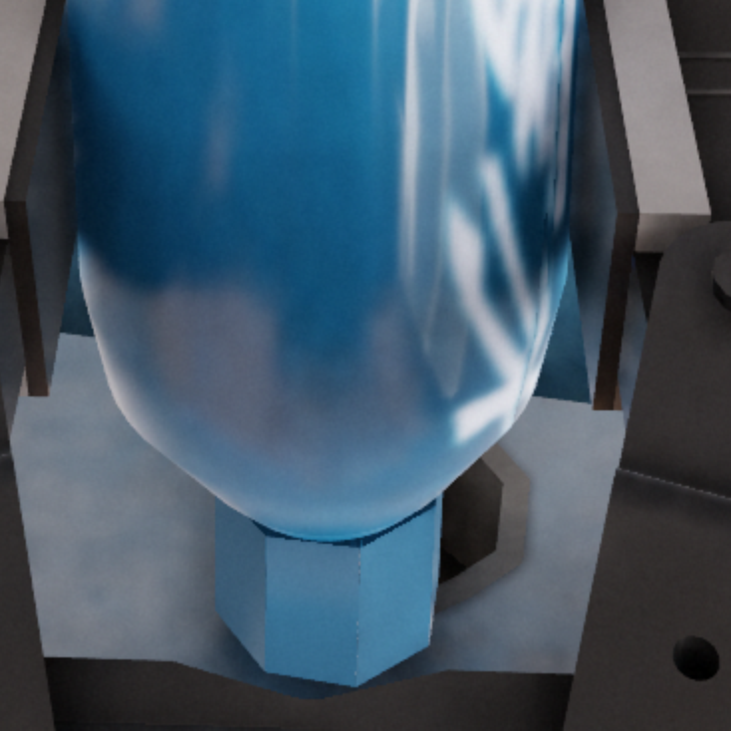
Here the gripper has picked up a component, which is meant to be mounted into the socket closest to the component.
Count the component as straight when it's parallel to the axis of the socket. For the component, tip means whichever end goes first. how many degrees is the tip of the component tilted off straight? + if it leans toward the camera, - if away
+3°
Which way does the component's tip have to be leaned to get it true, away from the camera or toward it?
Away
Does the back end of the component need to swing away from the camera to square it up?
No
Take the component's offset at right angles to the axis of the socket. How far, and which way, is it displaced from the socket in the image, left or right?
6.2 mm left
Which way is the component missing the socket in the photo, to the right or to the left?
It's missing it to the left.
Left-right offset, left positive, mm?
6.2 mm
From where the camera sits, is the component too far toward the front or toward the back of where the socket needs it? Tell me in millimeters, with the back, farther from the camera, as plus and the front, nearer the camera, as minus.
-15.5 mm
